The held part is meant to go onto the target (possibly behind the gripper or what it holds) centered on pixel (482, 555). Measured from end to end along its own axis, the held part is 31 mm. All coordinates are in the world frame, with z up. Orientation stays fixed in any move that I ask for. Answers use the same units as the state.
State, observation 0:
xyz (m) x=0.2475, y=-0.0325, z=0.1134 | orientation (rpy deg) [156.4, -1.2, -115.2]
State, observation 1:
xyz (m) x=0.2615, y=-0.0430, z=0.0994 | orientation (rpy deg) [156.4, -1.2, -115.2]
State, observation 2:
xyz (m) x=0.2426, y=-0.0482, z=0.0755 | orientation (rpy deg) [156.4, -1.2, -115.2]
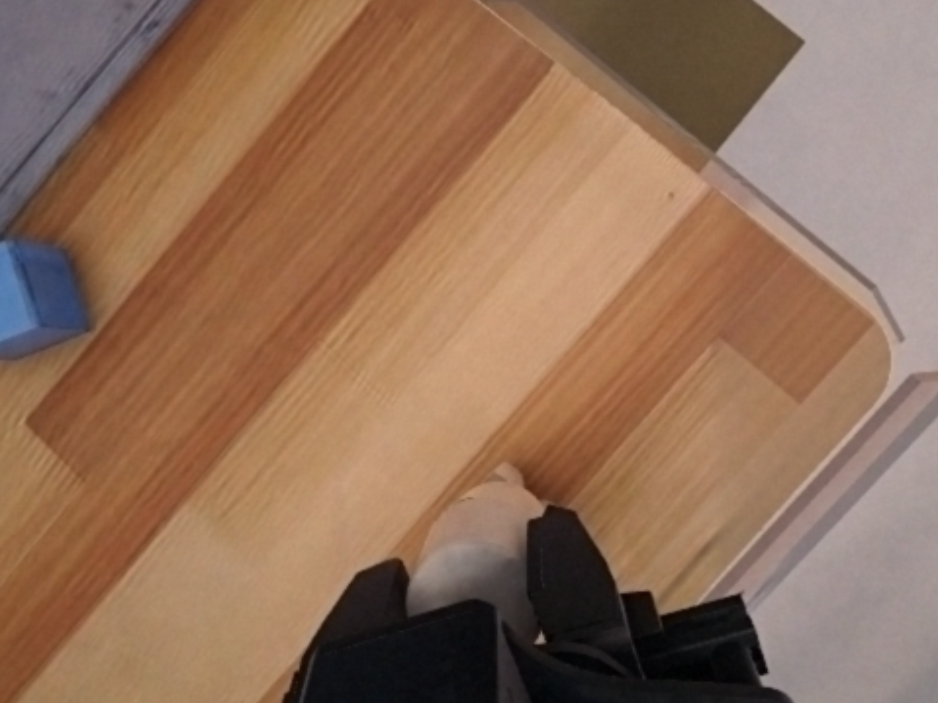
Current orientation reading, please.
[156.4, -1.2, -115.2]
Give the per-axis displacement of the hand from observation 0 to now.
x=-0.0049, y=-0.0157, z=-0.0379
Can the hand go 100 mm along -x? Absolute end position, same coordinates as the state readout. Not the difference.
x=0.1426, y=-0.0482, z=0.0755
